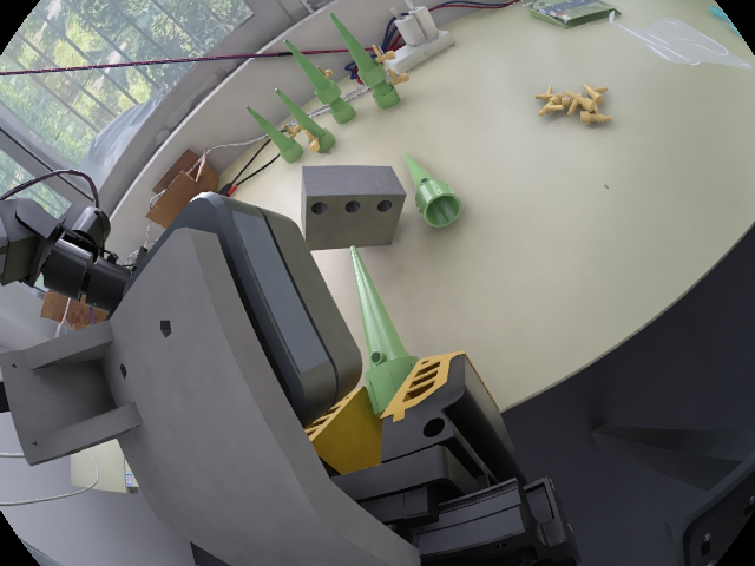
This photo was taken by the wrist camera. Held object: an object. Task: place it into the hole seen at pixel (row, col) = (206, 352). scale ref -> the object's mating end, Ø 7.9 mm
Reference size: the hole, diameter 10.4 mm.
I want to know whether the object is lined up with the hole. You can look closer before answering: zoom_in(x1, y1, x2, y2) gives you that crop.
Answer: zoom_in(290, 180, 410, 300)
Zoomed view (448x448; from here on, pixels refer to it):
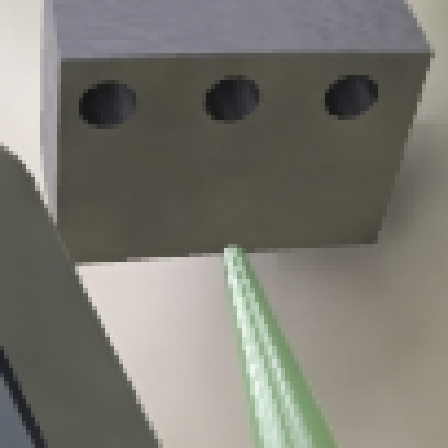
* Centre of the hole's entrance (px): [232, 99]
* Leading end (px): [231, 250]
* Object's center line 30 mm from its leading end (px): [275, 389]
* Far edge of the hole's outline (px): [238, 120]
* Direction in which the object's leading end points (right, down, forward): [-0.28, -0.79, 0.55]
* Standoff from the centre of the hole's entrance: 25.7 mm
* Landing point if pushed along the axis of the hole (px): [203, 151]
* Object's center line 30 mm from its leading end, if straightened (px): [270, 389]
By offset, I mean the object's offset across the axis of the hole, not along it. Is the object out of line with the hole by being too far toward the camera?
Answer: No
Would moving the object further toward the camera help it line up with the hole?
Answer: Yes
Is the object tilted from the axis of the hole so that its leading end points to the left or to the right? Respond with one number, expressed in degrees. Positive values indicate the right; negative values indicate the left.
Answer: -1
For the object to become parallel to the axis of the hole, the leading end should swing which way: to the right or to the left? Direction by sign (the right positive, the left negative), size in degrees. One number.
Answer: 1
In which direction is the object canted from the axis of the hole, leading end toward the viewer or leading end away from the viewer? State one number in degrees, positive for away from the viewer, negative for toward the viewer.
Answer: -1
